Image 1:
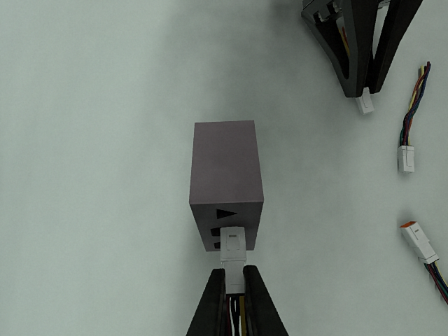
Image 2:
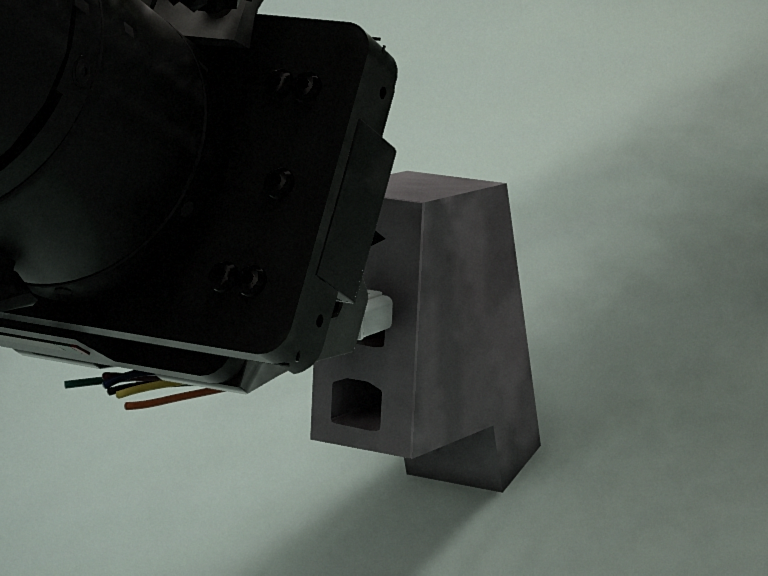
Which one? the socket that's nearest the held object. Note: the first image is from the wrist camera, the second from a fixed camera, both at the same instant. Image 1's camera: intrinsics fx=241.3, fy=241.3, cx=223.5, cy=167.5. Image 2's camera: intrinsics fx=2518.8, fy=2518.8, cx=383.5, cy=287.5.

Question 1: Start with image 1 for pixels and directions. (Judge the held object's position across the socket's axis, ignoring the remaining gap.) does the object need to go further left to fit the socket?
yes
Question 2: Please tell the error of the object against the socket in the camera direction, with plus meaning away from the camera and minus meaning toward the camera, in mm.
-3.4 mm
